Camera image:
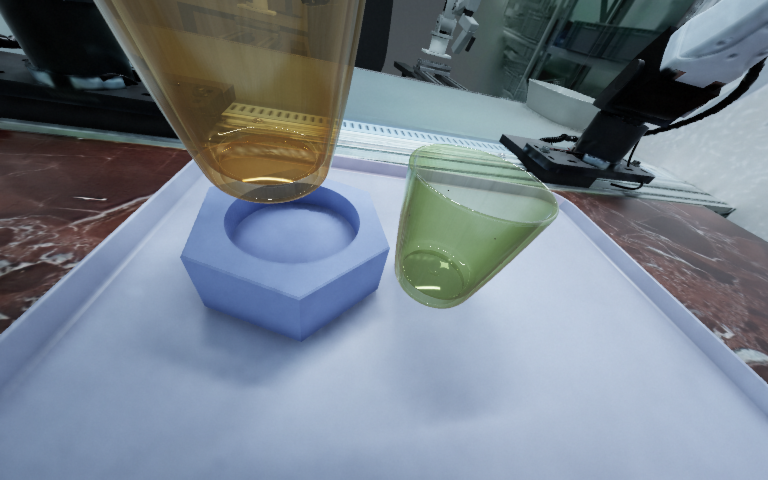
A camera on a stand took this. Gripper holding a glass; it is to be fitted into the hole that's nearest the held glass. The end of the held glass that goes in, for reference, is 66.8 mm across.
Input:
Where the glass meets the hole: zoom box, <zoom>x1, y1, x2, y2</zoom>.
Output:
<zoom>110, 0, 470, 360</zoom>
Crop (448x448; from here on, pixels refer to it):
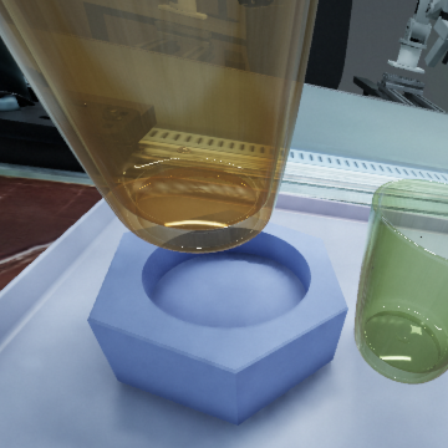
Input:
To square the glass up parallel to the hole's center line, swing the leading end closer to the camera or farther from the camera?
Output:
closer
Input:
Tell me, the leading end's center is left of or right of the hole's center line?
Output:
left
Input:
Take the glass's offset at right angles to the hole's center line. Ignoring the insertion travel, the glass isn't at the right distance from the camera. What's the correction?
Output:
Bring it closer to the camera.
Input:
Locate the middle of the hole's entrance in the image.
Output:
[232, 268]
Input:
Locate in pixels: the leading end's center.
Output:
[201, 209]
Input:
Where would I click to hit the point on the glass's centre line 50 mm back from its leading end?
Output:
[180, 79]
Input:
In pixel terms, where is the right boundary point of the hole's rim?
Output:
[308, 265]
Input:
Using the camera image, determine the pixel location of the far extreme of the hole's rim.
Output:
[227, 226]
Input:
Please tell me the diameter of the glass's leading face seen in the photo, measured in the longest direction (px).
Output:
145 px
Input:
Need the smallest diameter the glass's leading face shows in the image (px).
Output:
82 px
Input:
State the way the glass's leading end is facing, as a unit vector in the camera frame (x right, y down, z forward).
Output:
[-0.20, 0.63, 0.75]
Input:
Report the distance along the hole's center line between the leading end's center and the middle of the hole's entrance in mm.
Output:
15.0 mm
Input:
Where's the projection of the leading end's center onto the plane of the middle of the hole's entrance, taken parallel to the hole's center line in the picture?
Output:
[204, 238]
